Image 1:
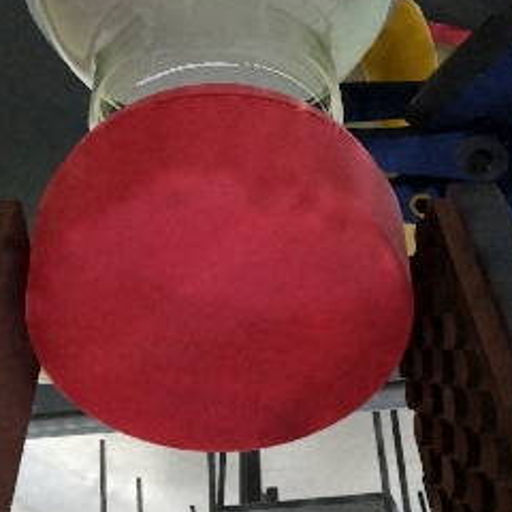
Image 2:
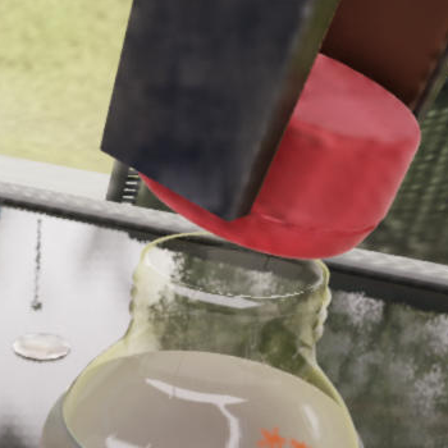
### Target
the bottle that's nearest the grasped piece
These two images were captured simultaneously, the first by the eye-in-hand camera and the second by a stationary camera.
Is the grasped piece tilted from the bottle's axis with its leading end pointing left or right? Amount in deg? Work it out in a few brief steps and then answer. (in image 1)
Leading end at (217, 225)
10 mm back along its center line: (218, 284)
If it were straight, that would be at (218, 302)
The difference has a component of 0.1 px left
At about 9.54 px/mm, that's 0.1 / 9.54 = 0.0 mm
Its back end leans asin(0.0 / 10) = 0° that way
=> 0 degrees
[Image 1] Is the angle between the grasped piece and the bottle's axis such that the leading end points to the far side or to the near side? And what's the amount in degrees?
far side, 18 degrees
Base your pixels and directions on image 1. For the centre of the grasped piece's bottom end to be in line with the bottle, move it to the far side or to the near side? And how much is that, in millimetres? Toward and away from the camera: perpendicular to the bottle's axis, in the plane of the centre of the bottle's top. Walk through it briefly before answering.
Image 1: leading end at (217, 225), bottle at (215, 151)
Image 2: leading end at (243, 193), bottle at (233, 262)
Let g be the gap along the axis, d the offset away from image 1's camera, and s the offset to the right in image 1
s ≈ 0.0 mm
In image 1 it looks 8.5 mm out along the axis: 0.76 g + 0.65 d = 8.5
In image 2 it looks -0.3 mm across the axis (right is positive): -0.9 d - 0.45 s = -0.3
Solving: g = 10.9 mm, d = 0.3 mm
=> near side, 0.3 mm
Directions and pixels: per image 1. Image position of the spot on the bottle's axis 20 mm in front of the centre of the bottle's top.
(218, 293)
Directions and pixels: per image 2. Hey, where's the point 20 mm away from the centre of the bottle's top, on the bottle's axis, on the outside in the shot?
(255, 132)
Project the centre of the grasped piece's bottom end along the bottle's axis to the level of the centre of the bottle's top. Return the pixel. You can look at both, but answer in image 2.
(231, 261)
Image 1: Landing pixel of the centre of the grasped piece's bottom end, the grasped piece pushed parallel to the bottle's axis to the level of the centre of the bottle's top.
(216, 152)
